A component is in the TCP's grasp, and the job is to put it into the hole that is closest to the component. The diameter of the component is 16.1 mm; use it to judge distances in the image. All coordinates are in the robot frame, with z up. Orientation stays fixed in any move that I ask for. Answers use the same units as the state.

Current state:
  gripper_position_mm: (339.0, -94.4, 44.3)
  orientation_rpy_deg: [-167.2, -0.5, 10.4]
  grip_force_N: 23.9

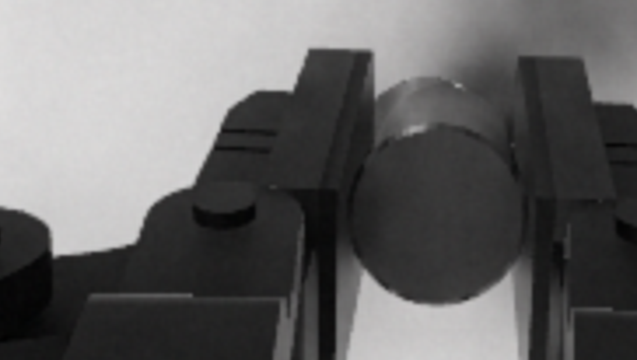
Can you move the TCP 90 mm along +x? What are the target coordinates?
(429.0, -94.4, 44.3)
